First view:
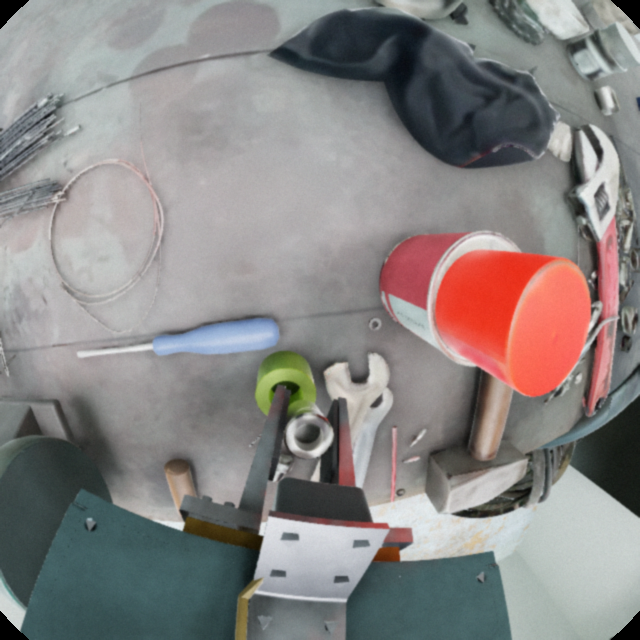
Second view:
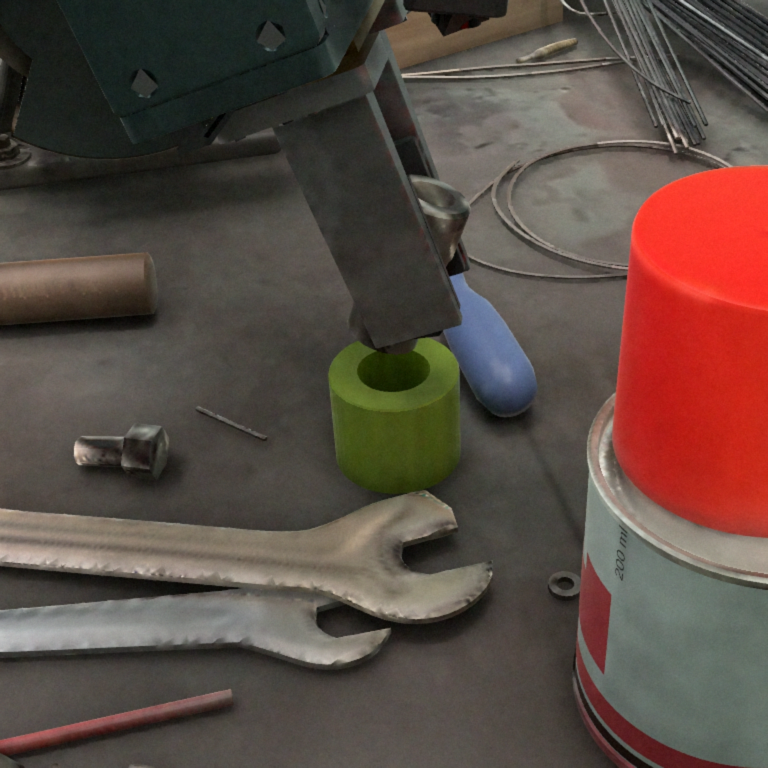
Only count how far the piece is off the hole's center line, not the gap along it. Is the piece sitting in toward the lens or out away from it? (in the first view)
out
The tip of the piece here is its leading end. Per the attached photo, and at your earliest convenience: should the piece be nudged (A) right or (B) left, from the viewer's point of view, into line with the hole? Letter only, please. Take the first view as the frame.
B
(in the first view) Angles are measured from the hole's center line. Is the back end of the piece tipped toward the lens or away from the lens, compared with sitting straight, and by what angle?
Toward the lens, 21°
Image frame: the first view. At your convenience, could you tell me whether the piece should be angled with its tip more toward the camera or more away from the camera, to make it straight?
Toward
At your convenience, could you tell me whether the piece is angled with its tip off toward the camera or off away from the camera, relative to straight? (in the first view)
Away
